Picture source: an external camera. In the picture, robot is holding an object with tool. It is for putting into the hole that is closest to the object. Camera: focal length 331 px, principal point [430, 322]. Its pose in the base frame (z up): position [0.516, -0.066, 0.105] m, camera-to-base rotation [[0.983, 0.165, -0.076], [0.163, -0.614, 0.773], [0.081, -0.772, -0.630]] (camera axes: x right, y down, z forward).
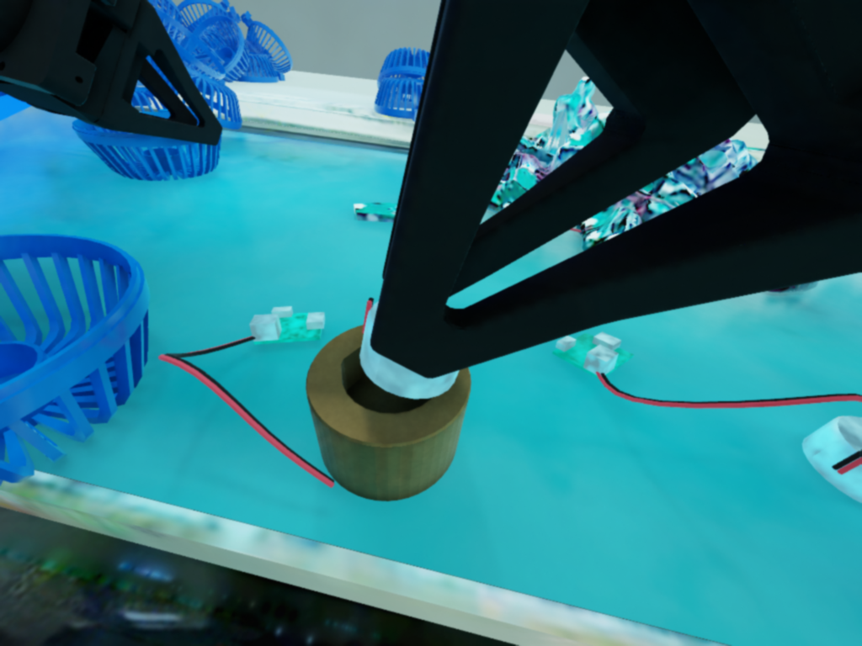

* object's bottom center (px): [409, 360]
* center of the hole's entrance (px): [391, 371]
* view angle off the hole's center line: 42.3 degrees
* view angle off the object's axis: 49.5 degrees
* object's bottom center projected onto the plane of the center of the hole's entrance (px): [408, 370]

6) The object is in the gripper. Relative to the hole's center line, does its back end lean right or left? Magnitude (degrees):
right, 10.6 degrees

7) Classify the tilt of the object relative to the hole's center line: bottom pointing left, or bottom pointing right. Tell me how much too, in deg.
left, 10.6 degrees

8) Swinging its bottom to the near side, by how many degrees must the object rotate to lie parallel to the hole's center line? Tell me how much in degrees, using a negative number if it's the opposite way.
-4.2

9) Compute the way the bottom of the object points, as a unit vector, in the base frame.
[-0.17, -0.11, -0.98]

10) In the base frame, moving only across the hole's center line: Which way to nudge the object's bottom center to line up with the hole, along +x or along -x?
-x

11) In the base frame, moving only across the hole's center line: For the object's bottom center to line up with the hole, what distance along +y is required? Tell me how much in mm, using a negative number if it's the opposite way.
-1

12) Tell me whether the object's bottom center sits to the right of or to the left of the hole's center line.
right

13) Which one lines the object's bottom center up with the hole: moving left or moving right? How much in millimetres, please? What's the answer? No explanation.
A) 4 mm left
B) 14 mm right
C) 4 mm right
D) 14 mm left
A

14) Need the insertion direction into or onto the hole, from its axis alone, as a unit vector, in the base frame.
[0.00, 0.00, -1.00]
